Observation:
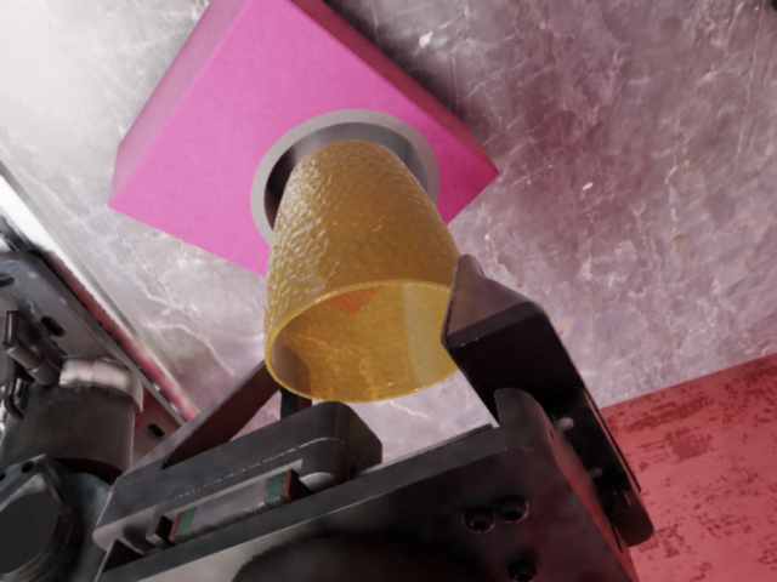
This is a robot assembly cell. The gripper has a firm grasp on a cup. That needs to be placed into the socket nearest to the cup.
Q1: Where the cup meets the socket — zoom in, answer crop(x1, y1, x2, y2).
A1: crop(100, 0, 560, 460)
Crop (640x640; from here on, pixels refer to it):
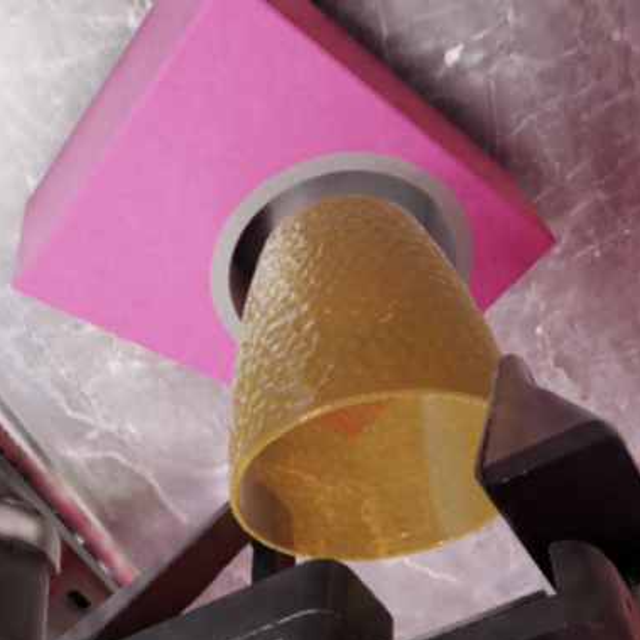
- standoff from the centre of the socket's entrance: 3.6 mm
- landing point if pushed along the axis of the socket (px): x=343, y=255

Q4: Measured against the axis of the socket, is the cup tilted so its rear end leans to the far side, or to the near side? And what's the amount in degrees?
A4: far side, 6°
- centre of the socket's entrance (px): x=346, y=277
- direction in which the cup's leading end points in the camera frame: [-0.16, -0.78, 0.60]

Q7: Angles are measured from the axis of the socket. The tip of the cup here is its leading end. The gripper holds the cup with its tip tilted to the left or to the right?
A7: The tip is tilted to the right.

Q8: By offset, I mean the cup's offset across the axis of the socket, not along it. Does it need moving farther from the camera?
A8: Yes.

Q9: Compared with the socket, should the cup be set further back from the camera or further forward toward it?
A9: Further back
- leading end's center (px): x=345, y=261
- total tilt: 9°
